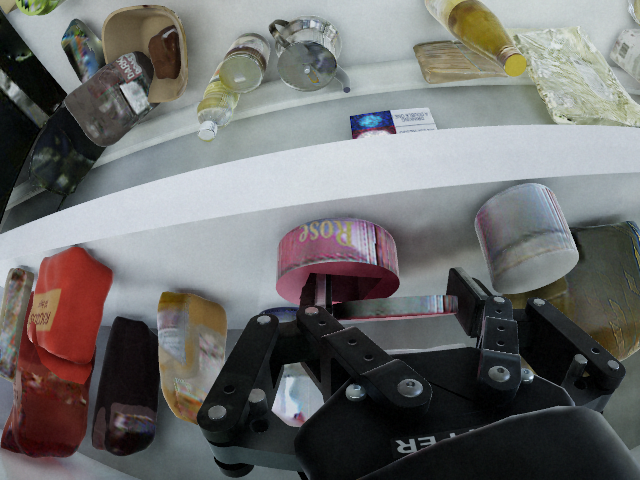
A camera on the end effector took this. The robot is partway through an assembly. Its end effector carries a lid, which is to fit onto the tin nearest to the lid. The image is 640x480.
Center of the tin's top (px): (337, 289)
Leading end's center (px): (394, 302)
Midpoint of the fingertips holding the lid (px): (389, 283)
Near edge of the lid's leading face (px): (400, 296)
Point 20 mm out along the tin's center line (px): (339, 326)
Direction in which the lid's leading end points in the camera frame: [-0.01, -0.96, 0.28]
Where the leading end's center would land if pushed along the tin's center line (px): (393, 287)
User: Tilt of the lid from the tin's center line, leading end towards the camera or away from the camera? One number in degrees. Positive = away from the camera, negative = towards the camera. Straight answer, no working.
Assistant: -15
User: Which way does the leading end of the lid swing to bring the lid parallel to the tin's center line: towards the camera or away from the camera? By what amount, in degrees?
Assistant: 15° away
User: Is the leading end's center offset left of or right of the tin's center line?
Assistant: Right
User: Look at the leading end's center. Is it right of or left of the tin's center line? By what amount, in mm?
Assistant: 29.4 mm right
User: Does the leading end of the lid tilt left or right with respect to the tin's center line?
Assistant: Right
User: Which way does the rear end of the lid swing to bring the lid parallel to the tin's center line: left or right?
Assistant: Right
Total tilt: 15°
